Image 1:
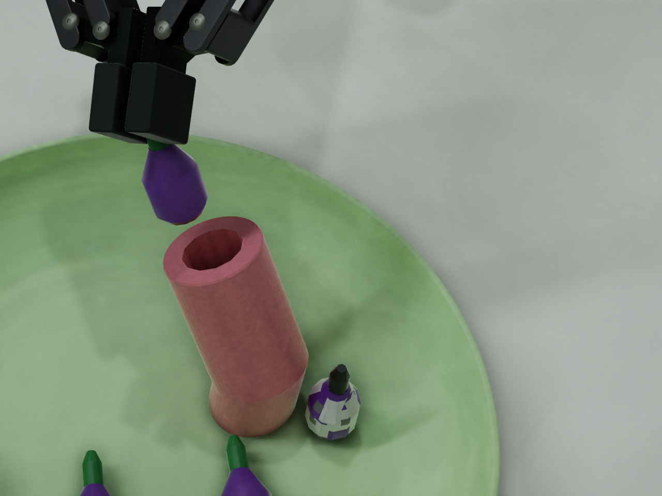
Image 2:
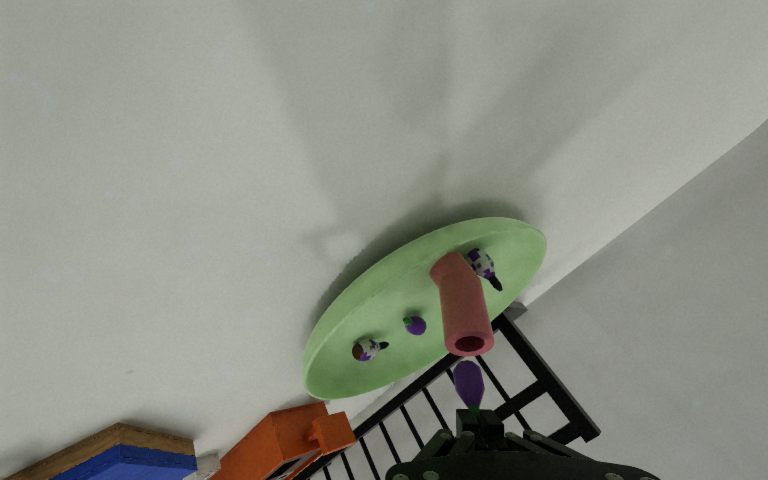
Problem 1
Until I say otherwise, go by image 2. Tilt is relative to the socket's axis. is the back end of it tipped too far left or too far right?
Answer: right

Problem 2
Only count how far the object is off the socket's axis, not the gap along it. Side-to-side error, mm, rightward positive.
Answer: -4.0 mm

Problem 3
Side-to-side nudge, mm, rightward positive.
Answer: 4.0 mm
